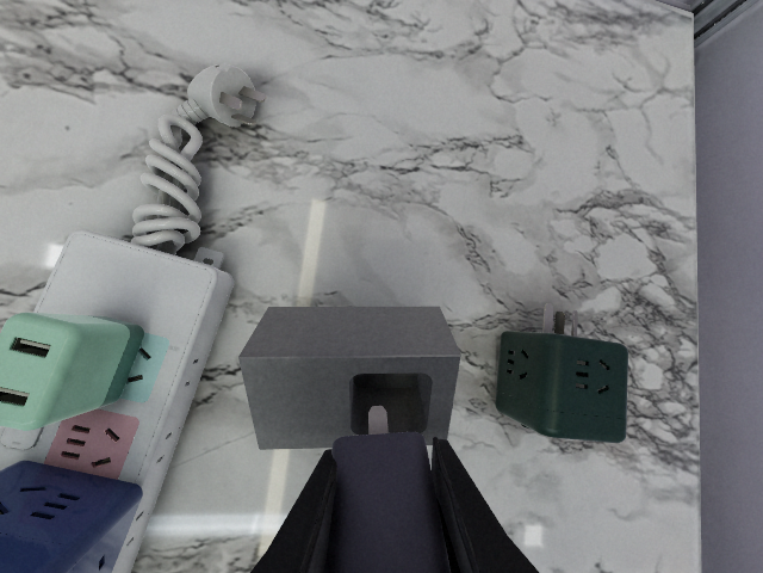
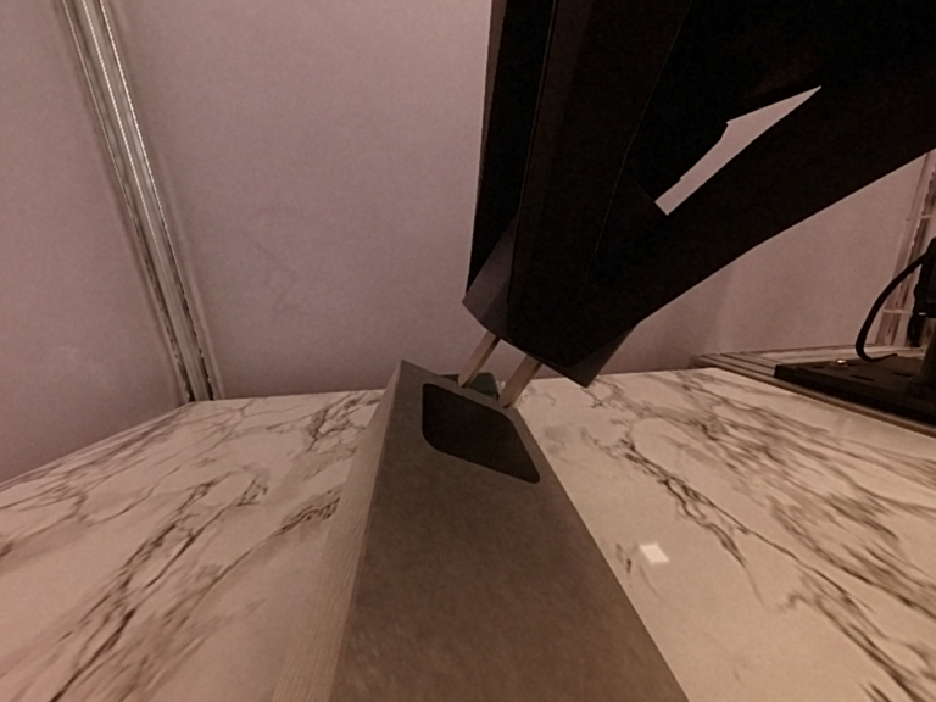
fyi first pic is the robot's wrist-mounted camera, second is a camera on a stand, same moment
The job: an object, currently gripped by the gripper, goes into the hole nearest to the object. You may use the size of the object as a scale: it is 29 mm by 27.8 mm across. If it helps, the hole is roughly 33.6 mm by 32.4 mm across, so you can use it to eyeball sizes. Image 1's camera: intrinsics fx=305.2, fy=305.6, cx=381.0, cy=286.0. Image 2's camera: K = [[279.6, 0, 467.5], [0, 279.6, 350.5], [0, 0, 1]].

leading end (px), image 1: [377, 418]
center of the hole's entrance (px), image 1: [390, 405]
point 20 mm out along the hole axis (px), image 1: [394, 451]
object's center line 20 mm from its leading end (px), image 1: [380, 475]
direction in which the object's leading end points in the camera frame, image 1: [-0.05, -0.48, 0.87]
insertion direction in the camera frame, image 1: [-0.04, -0.43, 0.90]
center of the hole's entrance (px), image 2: [476, 426]
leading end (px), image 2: [482, 395]
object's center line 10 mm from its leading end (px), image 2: [504, 362]
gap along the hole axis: 12 mm
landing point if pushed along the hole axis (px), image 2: [460, 431]
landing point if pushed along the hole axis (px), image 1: [376, 394]

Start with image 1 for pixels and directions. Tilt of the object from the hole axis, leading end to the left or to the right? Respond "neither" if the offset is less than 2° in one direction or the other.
neither

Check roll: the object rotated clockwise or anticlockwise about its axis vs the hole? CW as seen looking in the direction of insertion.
anticlockwise

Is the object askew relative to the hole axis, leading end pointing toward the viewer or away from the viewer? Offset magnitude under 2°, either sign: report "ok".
toward

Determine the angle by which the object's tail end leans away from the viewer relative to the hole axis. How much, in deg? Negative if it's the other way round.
3.7

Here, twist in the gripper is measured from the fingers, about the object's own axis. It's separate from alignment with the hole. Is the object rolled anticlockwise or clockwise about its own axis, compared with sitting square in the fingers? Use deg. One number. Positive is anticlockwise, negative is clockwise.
0.6

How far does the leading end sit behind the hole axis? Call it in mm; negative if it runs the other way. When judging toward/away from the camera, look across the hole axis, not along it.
-6

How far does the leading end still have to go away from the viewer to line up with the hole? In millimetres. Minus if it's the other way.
6
